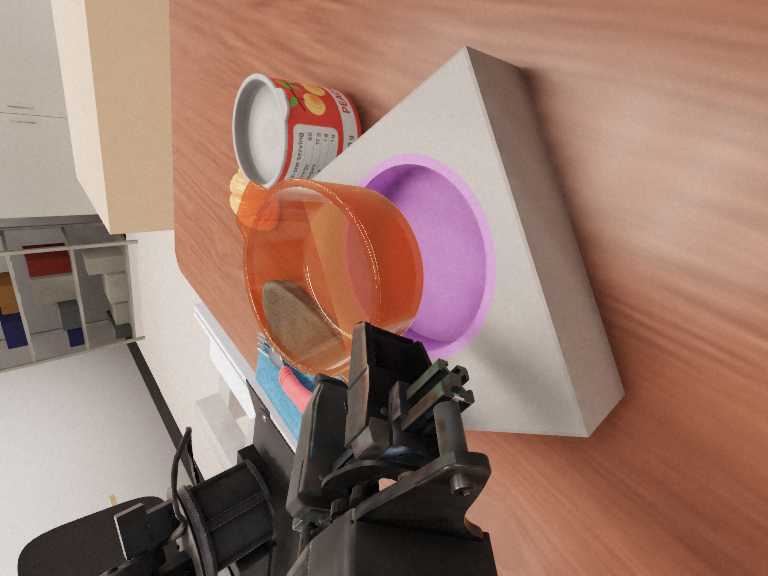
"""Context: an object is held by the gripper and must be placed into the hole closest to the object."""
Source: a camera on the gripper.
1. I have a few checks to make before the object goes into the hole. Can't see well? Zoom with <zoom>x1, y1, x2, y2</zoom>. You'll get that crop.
<zoom>250, 40, 570, 360</zoom>
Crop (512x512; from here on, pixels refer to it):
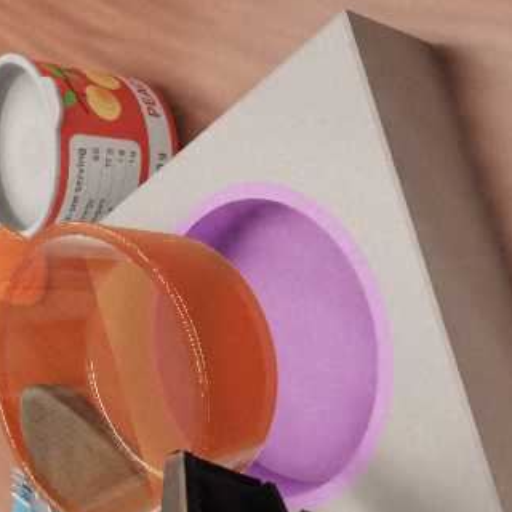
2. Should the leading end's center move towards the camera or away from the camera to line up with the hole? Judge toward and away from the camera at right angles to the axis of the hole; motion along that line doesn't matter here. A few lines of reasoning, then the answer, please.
Leading end at (172, 366), hole at (248, 354)
Gap along the axis ≈ 5.8 mm
Pushed straight in, it lands at (186, 364)
Its miss has a component of 62.1 px away from the camera
Scale that way ≈ 2.21 px/mm
Offset = 62.1 / 2.21 = 28.1 mm
=> Towards
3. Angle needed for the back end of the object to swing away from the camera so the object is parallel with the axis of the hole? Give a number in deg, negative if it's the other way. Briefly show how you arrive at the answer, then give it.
If it were straight, the object would be seen about 51° from end-on
It's seen about 43° from end-on
Its back end leans 51 - 43 = 8° towards the camera, so its leading end points away from the camera
=> 8
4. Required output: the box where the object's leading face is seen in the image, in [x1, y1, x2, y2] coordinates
[88, 236, 280, 489]
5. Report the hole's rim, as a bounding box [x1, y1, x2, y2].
[155, 198, 377, 497]
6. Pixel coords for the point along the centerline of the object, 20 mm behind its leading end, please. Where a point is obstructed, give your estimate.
(127, 376)
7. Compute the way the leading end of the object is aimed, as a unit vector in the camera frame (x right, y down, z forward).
[0.62, -0.18, 0.77]
